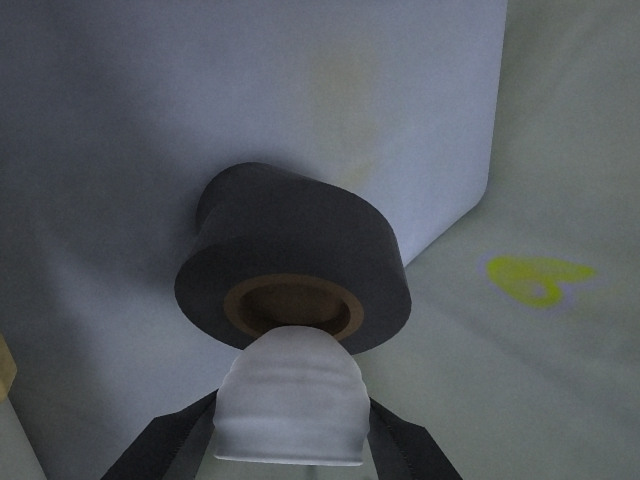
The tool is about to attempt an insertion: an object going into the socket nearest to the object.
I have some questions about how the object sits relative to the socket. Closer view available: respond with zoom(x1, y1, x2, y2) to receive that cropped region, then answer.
zoom(140, 200, 420, 480)
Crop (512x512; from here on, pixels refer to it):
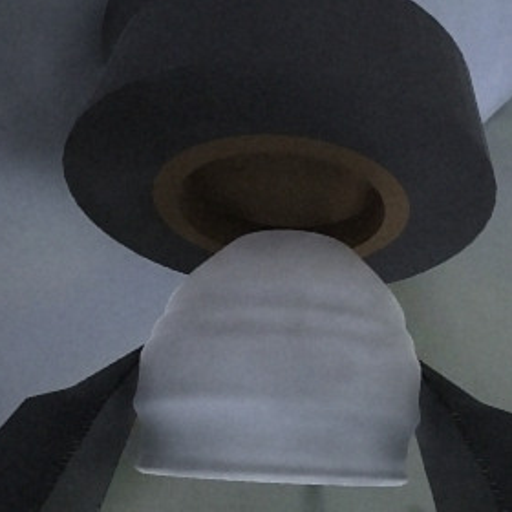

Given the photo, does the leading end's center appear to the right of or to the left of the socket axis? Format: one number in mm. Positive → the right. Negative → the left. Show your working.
Leading end at (292, 250), socket at (281, 213)
Gap along the axis ≈ 10.0 mm
Pushed straight in, it lands at (295, 215)
Its miss has a component of 14.0 px to the right
Scale that way ≈ 3.68 px/mm
Offset = 14.0 / 3.68 = 3.8 mm
Answer: 3.8

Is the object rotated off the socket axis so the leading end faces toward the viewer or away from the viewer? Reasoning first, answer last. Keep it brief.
If it were straight, the object would be seen about 65° from end-on
It's seen about 71° from end-on
Its back end leans 71 - 65 = 6° away from the viewer, so its leading end points toward the viewer
Answer: Toward

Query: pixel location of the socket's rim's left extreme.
(177, 204)

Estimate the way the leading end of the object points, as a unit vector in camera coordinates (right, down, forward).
[0.04, -0.78, 0.63]
